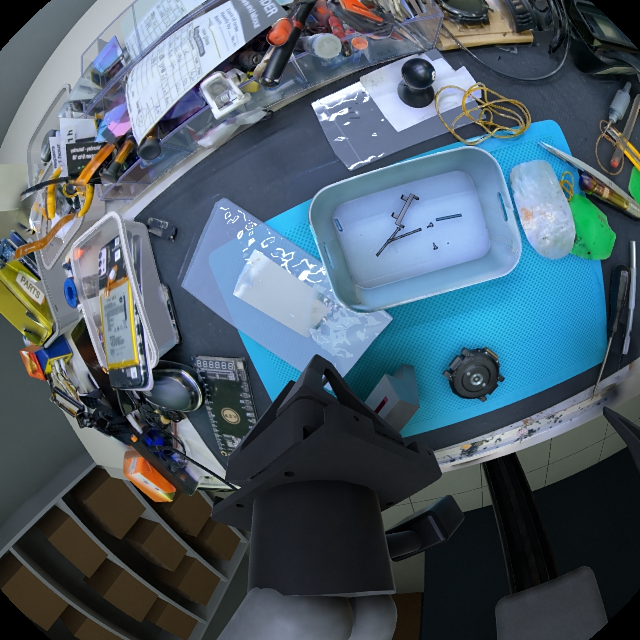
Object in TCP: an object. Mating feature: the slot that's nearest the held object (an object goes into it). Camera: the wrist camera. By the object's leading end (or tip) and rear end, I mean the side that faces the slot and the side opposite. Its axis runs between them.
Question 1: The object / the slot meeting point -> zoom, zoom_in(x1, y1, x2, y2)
zoom_in(290, 350, 400, 460)
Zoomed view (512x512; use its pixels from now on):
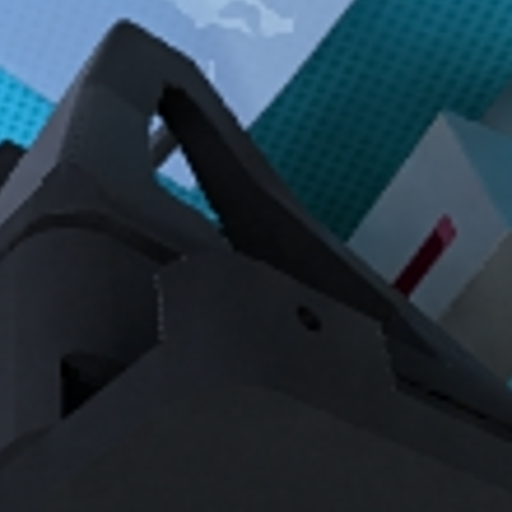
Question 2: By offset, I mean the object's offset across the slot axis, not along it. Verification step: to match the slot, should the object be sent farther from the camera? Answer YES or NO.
NO
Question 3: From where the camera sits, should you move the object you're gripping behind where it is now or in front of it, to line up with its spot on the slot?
In front
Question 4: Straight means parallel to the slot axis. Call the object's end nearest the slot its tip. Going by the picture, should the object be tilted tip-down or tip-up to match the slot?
tip-up
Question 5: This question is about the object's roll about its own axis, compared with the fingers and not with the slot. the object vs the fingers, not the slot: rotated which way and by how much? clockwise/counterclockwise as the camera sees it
counterclockwise, 5.5°
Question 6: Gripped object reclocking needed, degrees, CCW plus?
-5.5°
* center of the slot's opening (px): (389, 303)
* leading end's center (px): (181, 183)
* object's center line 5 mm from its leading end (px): (155, 166)
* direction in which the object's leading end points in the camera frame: [0.79, 0.57, 0.20]
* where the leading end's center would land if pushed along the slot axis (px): (358, 250)
